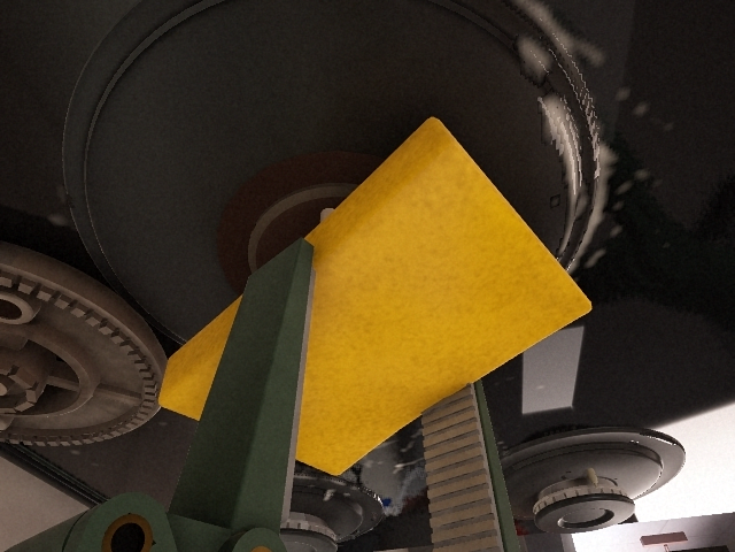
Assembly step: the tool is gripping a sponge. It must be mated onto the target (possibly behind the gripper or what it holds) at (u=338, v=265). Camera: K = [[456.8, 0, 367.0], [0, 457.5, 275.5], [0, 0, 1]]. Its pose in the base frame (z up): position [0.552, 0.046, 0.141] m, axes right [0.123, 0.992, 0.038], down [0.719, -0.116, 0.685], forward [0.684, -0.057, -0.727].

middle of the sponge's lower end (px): (369, 314)
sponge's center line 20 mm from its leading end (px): (378, 357)
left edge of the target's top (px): (256, 267)
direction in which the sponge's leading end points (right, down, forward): [-0.15, -0.61, 0.78]
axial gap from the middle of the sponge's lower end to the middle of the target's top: 20.3 mm
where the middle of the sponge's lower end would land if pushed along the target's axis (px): (367, 274)
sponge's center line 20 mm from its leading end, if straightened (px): (371, 361)
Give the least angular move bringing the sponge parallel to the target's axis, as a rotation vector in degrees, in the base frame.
[7, 4, 0]
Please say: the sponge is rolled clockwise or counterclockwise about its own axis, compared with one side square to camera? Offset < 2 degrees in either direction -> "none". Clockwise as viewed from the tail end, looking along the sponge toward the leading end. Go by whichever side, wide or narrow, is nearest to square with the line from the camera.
counterclockwise
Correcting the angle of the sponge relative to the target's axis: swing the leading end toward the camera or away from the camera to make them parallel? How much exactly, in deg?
toward, 5 degrees
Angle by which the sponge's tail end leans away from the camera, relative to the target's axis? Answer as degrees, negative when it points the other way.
-5
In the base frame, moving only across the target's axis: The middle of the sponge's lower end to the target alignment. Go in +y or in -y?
-y
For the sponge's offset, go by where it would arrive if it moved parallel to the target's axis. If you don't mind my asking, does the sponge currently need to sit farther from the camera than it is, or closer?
closer
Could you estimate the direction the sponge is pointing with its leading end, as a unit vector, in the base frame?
[0.07, -0.12, -0.99]
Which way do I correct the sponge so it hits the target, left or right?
left
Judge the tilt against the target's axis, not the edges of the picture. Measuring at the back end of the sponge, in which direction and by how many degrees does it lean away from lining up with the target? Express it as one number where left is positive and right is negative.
-6°
